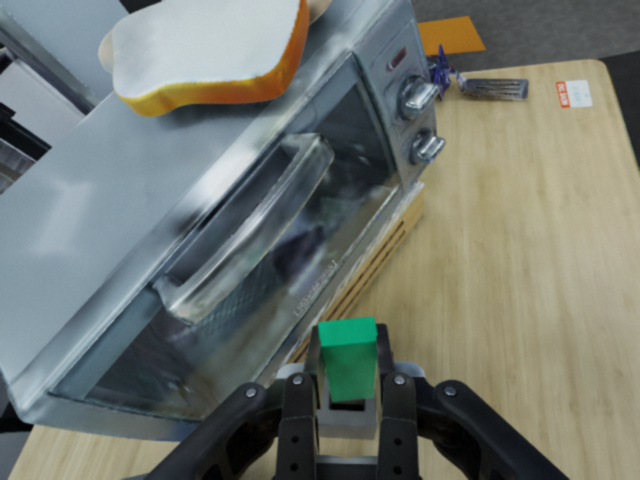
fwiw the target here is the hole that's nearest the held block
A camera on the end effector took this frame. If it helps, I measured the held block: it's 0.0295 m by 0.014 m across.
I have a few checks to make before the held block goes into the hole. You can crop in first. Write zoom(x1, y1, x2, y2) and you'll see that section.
zoom(280, 320, 420, 460)
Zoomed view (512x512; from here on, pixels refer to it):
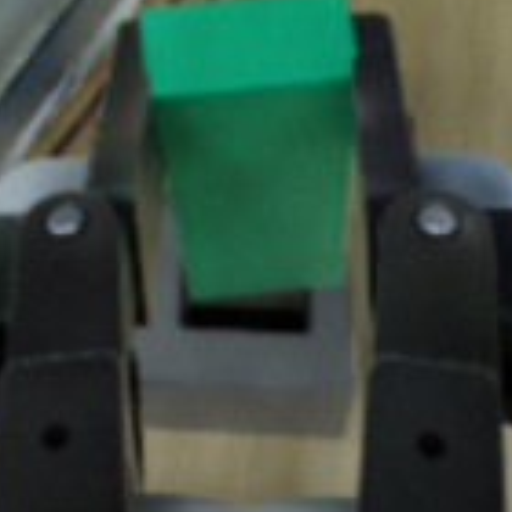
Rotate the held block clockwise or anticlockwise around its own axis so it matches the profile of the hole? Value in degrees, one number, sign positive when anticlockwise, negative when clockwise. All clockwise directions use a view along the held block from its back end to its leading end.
-7
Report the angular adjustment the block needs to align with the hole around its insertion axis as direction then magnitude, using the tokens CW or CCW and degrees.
CW 7
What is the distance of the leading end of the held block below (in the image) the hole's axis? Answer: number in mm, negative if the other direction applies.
6.7
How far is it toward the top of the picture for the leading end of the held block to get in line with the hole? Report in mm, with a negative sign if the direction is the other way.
6.7
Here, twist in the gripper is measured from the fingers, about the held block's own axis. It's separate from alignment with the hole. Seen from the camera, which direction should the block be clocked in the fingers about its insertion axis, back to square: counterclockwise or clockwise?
clockwise
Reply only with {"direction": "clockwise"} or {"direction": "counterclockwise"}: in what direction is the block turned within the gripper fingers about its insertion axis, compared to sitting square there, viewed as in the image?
{"direction": "counterclockwise"}
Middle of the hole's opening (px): (244, 295)
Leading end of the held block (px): (262, 255)
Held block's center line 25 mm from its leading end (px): (259, 209)
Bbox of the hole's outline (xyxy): [176, 257, 313, 334]
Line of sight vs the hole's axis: 16 degrees
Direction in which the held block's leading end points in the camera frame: [0.09, 0.67, 0.74]
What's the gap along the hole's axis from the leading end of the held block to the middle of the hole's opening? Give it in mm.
Can't tell exactly at this size: about 28 to 60 mm. A closer look would help.
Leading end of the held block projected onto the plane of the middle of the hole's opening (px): (260, 326)
